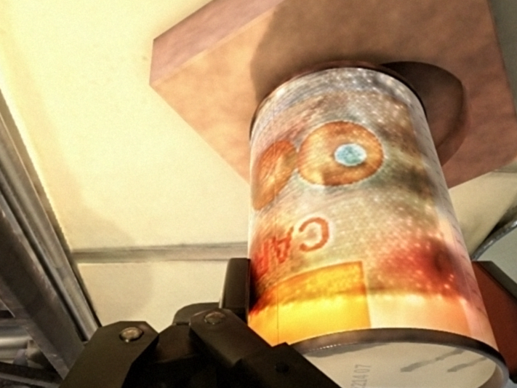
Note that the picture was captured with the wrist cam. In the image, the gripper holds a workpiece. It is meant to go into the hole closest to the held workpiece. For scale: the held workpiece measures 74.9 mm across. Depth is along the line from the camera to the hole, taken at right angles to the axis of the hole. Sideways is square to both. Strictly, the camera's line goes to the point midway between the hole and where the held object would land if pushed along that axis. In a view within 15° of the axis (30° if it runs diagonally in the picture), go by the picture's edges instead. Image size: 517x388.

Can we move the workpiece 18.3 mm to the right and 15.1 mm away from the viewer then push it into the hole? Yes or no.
No. Tilt the workpiece's tail end 5 degrees to the right, pivoting on its leading end. Then make that move, and guide it straight in.
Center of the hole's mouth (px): [381, 138]
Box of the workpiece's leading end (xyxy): [249, 60, 425, 193]
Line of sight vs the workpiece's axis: 43 degrees
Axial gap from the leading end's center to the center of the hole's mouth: 4.7 mm
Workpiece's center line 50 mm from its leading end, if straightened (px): [361, 229]
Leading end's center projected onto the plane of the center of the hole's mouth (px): [334, 128]
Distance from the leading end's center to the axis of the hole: 23.7 mm
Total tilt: 5 degrees
